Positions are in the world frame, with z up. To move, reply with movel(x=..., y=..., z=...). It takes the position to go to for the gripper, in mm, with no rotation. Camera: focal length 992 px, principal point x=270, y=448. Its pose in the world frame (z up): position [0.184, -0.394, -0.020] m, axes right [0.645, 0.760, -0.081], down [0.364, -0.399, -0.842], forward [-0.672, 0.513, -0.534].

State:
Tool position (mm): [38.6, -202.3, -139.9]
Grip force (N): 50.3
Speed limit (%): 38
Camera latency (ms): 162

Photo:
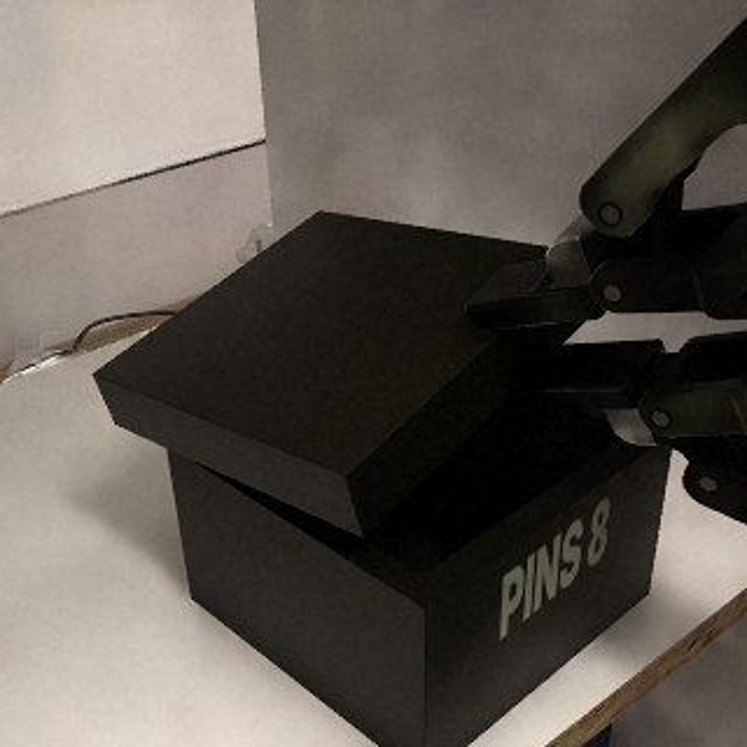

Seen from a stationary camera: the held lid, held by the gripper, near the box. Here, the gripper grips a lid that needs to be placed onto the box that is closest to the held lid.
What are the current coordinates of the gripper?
[38.6, -202.3, -139.9]
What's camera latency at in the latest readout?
162 ms
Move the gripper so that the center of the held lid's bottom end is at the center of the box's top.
movel(x=63.1, y=-200.3, z=-152.9)
